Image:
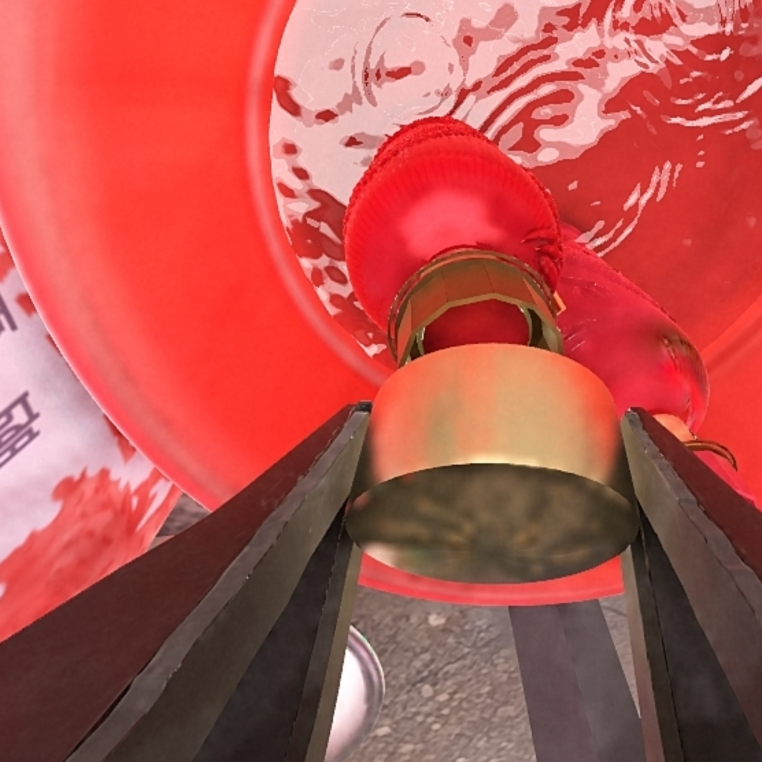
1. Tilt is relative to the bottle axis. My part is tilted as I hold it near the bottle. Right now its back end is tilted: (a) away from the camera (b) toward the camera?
a

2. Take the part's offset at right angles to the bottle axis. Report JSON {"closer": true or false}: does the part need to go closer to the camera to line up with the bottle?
{"closer": false}

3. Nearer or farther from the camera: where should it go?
farther

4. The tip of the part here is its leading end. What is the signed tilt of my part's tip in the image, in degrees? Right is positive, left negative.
13°
